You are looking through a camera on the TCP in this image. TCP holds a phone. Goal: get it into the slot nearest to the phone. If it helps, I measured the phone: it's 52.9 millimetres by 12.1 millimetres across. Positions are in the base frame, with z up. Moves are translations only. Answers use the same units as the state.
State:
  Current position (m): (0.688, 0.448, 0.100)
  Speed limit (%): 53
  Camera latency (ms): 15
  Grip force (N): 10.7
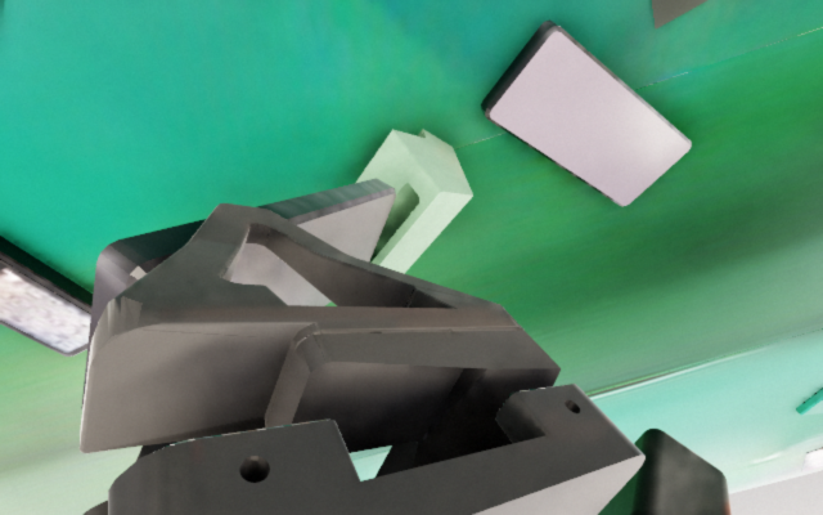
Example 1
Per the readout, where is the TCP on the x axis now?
0.688
